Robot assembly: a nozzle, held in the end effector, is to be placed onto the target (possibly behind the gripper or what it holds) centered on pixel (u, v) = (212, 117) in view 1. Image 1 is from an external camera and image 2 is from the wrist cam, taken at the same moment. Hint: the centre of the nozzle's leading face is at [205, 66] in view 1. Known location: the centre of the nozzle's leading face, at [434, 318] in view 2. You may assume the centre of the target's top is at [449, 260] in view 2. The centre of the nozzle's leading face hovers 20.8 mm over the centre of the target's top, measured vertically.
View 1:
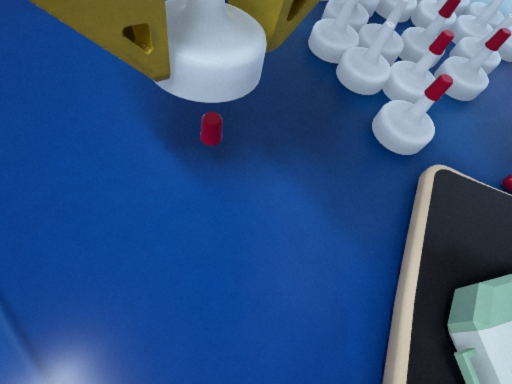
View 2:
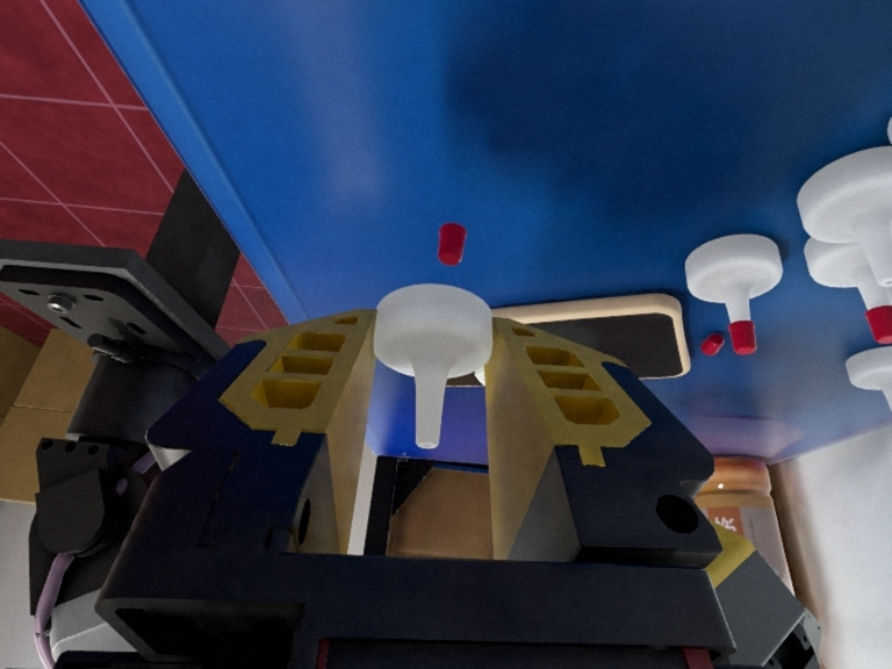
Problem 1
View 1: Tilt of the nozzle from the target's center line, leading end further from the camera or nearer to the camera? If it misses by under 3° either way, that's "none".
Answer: nearer

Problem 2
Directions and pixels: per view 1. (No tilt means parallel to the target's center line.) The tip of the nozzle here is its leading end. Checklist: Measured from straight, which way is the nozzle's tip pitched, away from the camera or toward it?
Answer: The tip is pitched 6° toward the camera.

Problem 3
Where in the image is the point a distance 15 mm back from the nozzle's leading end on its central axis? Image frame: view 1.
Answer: [206, 9]

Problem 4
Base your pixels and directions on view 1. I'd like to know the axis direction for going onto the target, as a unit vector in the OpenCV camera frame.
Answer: [-0.17, 0.47, 0.87]

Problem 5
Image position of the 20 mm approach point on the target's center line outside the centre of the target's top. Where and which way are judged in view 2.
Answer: [442, 319]

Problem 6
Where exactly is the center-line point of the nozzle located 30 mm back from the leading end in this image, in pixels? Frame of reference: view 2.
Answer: [428, 421]

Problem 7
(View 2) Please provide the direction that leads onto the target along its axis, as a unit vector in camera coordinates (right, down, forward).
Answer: [0.10, -0.90, 0.43]

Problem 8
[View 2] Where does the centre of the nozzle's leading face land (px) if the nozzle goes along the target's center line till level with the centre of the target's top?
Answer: [442, 255]

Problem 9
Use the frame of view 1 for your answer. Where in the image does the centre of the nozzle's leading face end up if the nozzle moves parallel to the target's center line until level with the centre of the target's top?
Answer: [204, 116]

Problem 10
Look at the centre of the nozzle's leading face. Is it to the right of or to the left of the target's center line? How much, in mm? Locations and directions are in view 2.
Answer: left, 2 mm

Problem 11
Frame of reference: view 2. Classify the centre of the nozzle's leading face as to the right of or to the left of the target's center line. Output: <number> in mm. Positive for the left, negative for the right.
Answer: 2
